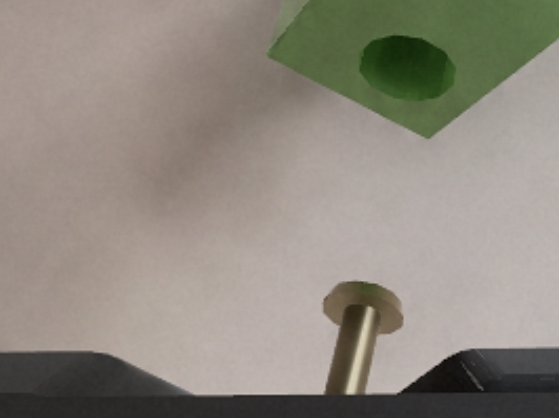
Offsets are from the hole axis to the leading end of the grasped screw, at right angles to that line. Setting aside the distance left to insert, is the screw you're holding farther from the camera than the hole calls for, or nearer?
Farther
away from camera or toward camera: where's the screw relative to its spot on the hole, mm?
away from camera, 5 mm
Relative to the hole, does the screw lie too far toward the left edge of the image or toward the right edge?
It lies too far toward the right edge.
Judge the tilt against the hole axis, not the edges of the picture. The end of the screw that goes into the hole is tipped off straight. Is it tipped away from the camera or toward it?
away
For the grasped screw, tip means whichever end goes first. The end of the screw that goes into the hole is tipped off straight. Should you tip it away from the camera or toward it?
toward
